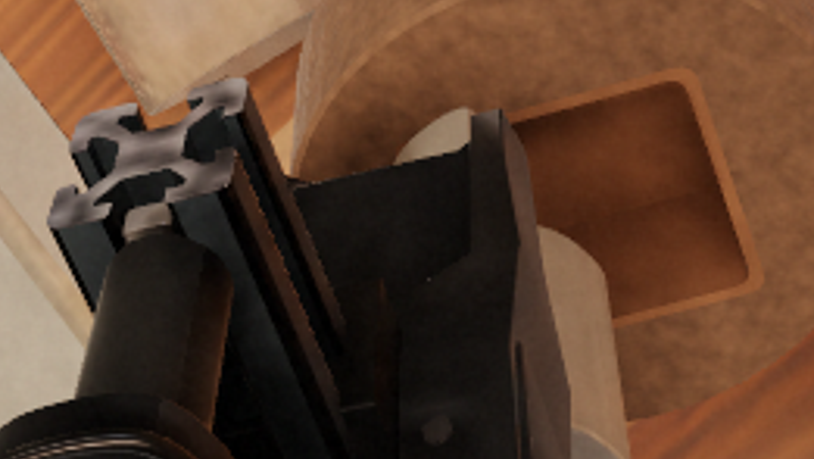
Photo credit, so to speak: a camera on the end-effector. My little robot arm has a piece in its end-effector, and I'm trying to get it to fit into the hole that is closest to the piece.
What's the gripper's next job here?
Roll the piece 14° clockwise, as seen from its back end. Move the piece 14.5 mm right and 0.5 mm closer to the camera. Then push it straight in.
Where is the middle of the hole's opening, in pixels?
(585, 219)
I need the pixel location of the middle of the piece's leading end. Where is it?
(426, 248)
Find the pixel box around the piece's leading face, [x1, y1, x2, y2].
[237, 94, 611, 387]
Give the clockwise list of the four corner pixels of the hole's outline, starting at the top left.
(407, 153), (681, 71), (753, 281), (498, 352)
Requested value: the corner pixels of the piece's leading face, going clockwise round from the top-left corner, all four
(237, 219), (465, 94), (611, 277), (392, 387)
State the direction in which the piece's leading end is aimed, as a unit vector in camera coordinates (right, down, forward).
[-0.02, -0.51, 0.86]
